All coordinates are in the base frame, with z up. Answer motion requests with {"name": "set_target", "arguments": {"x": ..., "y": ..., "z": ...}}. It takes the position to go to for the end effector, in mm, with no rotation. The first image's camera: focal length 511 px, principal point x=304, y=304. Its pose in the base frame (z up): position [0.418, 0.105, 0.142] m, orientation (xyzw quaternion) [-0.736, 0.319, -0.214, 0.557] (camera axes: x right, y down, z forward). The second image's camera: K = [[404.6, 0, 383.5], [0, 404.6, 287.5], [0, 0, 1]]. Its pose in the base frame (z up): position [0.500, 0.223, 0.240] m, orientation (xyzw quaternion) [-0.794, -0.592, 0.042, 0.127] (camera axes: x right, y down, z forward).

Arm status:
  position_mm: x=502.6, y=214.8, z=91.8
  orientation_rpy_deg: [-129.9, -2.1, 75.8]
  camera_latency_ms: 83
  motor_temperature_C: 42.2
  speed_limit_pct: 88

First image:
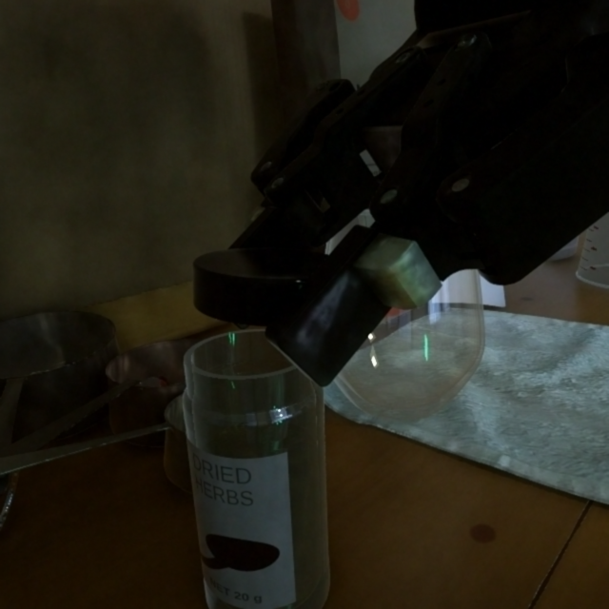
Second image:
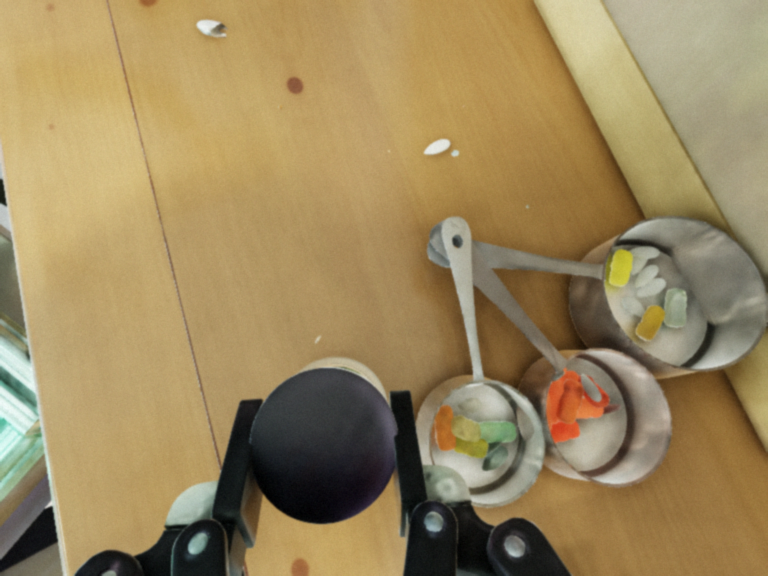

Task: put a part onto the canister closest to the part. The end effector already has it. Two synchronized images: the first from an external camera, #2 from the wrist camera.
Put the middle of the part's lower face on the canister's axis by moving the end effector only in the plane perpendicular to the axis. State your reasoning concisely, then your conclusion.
Now at x=502.6, y=214.8, z=91.8
Move by x=-6.4, y=3.2, z=0.0
x: 502.6 - 6.4 = 496.2
y: 214.8 + 3.2 = 218.0
z: 91.8 + 0.0 = 91.8
Final answer: {"name": "set_target", "arguments": {"x": 496.2, "y": 218.0, "z": 91.8}}
